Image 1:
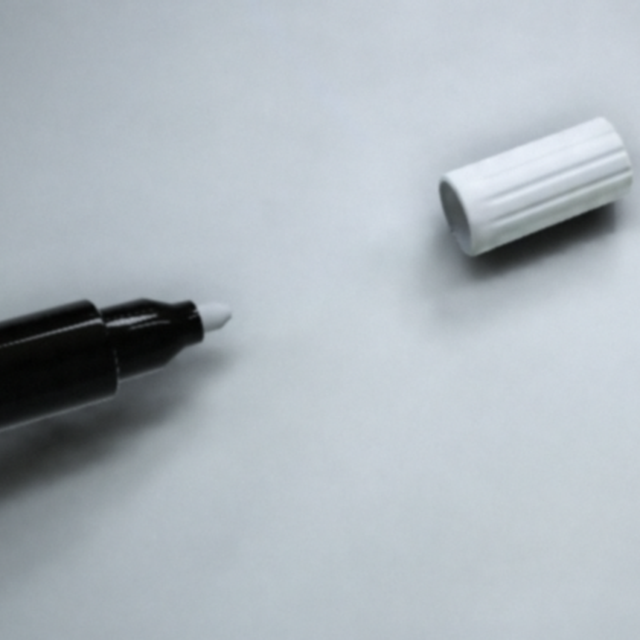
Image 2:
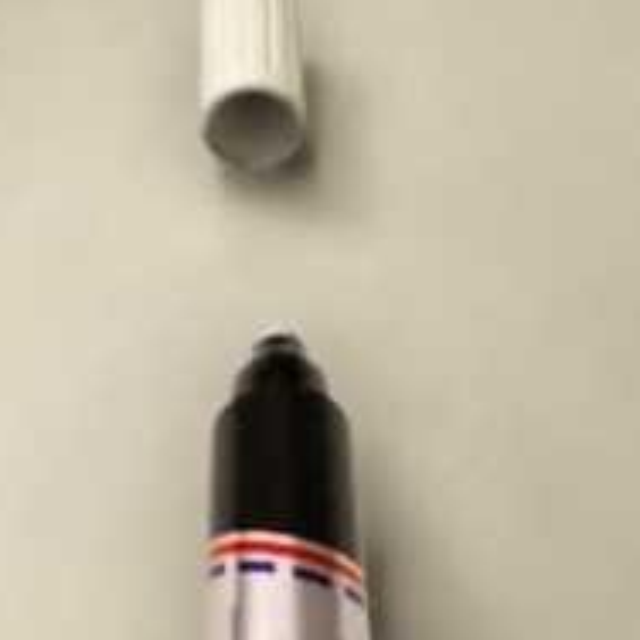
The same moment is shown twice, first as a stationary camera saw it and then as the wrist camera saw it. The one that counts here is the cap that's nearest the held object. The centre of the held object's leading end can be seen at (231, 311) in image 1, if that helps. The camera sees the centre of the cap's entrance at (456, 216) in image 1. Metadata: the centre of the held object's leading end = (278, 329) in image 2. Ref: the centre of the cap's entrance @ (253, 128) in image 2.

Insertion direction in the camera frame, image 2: [-0.02, -0.78, 0.62]
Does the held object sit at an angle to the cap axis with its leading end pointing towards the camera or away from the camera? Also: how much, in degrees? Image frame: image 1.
10 degrees away
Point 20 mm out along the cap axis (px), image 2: (255, 234)
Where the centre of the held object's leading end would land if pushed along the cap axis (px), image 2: (271, 116)
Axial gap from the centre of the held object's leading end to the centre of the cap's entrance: 38.2 mm
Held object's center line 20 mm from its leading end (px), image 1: (106, 346)
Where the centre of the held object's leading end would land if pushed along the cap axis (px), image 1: (463, 222)
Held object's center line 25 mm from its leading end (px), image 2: (282, 463)
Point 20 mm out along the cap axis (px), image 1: (337, 261)
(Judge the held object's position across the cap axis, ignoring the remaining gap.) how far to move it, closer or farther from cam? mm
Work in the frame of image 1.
farther, 2.7 mm
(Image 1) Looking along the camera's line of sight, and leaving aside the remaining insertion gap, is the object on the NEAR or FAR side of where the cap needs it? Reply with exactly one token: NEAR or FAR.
NEAR
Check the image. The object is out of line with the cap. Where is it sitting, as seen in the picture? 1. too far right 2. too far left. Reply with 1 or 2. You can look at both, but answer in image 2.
1
